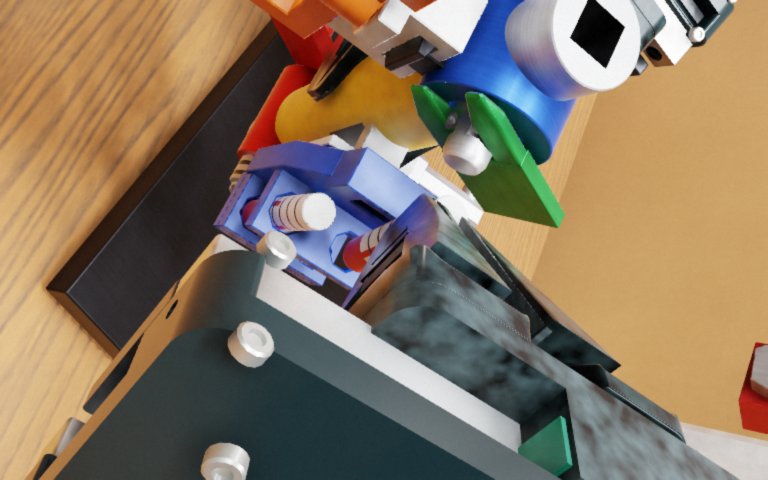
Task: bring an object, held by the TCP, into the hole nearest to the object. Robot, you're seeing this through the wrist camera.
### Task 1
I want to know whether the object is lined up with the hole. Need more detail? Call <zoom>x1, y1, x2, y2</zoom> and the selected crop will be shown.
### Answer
<zoom>300, 210, 400, 310</zoom>
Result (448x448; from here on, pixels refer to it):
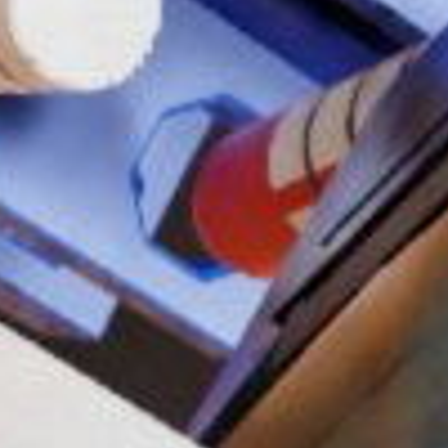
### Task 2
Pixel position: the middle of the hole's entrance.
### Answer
(213, 187)
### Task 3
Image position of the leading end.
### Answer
(243, 214)
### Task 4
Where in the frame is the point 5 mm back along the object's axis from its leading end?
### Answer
(283, 197)
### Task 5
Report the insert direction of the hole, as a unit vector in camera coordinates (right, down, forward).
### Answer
[-0.49, 0.00, 0.87]
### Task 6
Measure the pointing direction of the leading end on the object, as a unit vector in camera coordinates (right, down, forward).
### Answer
[-0.48, 0.22, 0.85]
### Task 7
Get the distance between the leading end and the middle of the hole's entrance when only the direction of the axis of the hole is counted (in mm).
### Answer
9 mm
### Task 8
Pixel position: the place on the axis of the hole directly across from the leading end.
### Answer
(283, 189)
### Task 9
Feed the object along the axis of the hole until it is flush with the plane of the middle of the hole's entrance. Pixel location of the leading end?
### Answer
(174, 211)
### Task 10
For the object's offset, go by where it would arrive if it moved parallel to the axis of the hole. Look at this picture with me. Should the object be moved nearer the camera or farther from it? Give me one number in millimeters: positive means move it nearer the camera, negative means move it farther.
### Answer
-3 mm
